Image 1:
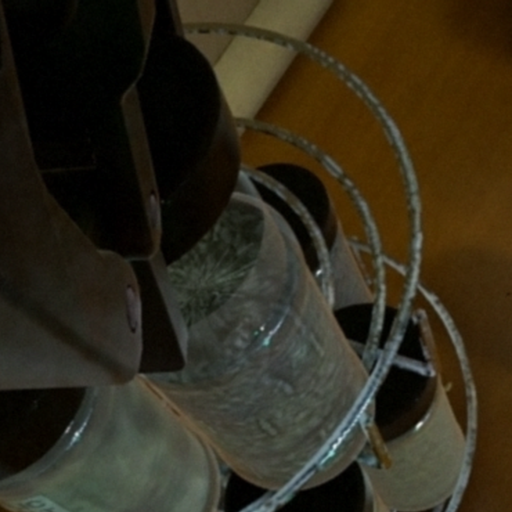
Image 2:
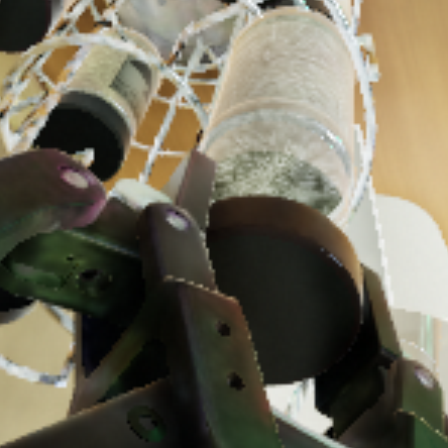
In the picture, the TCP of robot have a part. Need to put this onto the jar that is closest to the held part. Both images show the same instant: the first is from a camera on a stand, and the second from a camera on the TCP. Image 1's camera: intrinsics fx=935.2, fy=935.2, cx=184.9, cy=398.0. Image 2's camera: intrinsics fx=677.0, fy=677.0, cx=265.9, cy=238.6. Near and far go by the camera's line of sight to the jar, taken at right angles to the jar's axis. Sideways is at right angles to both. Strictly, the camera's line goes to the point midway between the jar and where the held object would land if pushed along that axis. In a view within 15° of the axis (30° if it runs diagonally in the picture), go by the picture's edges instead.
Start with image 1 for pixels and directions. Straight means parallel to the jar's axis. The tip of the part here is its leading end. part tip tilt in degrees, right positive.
-5
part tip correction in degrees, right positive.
5
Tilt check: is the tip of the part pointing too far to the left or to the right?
left
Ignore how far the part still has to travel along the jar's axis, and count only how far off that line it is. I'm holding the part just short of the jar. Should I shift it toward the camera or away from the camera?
I should shift it away from the camera.
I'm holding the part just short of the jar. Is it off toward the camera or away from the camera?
It's off toward the camera.
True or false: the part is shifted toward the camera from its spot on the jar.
True
